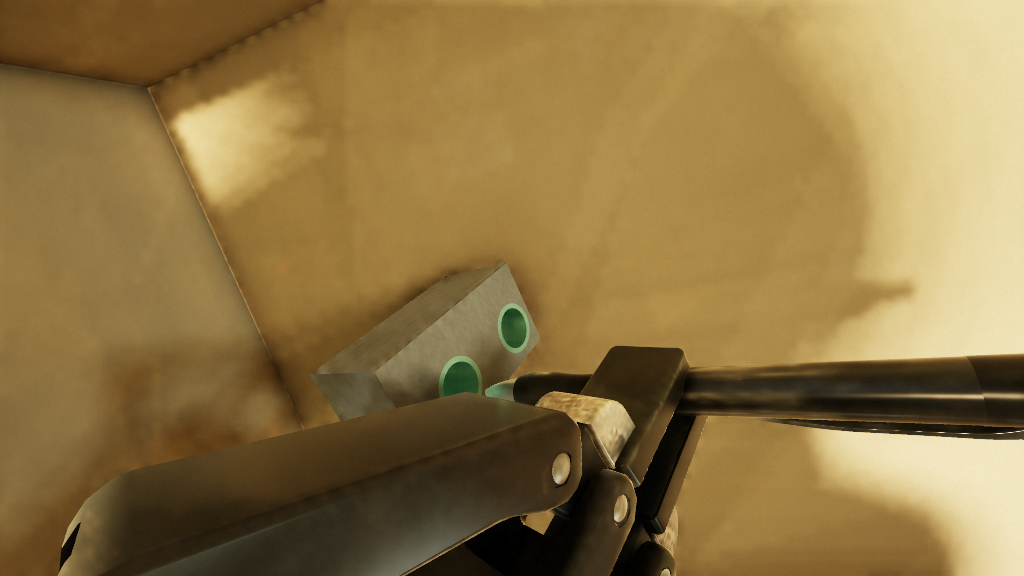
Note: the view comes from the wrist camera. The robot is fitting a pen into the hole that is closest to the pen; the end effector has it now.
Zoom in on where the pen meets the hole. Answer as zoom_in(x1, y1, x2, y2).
zoom_in(410, 300, 640, 530)
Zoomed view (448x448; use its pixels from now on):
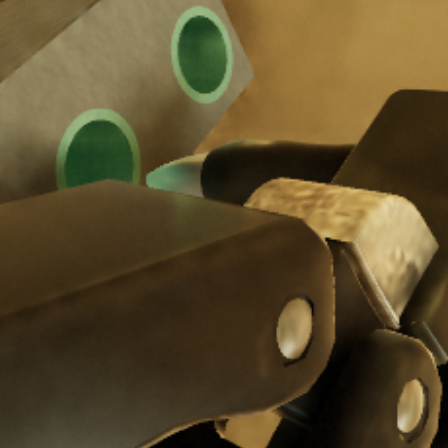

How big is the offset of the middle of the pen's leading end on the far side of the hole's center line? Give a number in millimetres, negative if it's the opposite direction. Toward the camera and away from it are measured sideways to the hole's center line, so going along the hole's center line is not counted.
+7

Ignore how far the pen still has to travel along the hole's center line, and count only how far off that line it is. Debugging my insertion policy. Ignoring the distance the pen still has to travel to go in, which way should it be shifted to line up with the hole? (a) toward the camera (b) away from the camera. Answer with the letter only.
a
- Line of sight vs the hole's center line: 43°

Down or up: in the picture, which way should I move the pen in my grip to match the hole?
up

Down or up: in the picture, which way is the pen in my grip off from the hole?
down

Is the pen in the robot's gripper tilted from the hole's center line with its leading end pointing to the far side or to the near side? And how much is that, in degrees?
0°
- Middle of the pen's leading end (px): (149, 180)
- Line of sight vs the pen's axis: 47°

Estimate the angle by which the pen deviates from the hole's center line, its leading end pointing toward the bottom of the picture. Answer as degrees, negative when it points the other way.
+1
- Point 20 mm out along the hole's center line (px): (182, 166)
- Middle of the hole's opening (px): (100, 166)
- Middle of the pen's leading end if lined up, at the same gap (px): (122, 166)
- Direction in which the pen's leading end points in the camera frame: [-0.77, 0.17, 0.62]
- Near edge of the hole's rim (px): (64, 166)
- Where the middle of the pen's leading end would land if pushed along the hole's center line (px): (127, 179)
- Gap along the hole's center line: 6 mm
